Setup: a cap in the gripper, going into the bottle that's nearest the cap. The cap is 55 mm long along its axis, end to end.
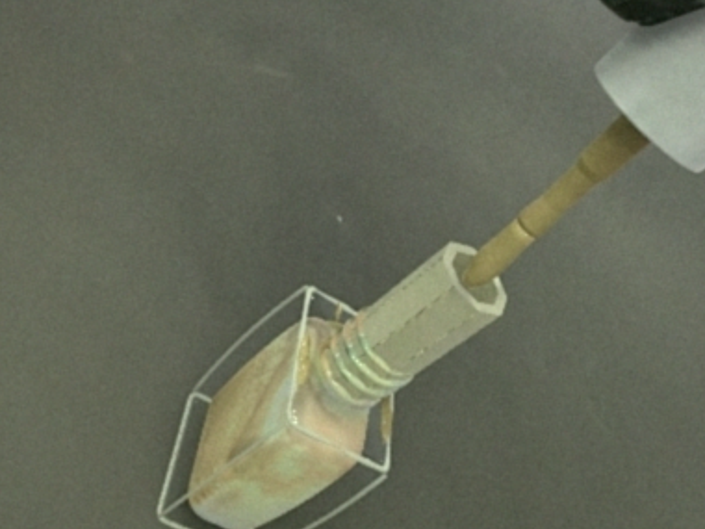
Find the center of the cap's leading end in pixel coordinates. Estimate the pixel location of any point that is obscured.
x=467, y=281
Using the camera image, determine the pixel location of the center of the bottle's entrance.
x=475, y=278
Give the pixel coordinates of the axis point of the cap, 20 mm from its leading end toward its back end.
x=594, y=166
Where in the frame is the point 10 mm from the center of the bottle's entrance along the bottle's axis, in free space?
x=535, y=233
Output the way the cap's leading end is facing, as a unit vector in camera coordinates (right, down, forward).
[-0.58, 0.62, 0.53]
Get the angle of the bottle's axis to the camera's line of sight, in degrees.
61.5
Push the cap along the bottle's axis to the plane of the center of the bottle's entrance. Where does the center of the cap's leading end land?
x=455, y=290
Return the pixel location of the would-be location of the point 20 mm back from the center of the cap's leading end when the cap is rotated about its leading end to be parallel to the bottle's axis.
x=602, y=180
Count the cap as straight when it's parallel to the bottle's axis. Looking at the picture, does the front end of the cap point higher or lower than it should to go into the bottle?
lower
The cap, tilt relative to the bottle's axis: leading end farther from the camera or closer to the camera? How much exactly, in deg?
3.6° closer
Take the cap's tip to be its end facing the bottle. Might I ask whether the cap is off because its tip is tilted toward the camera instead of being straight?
Yes
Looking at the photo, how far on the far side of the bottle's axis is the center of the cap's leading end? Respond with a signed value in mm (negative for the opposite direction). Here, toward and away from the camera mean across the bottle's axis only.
-5.9
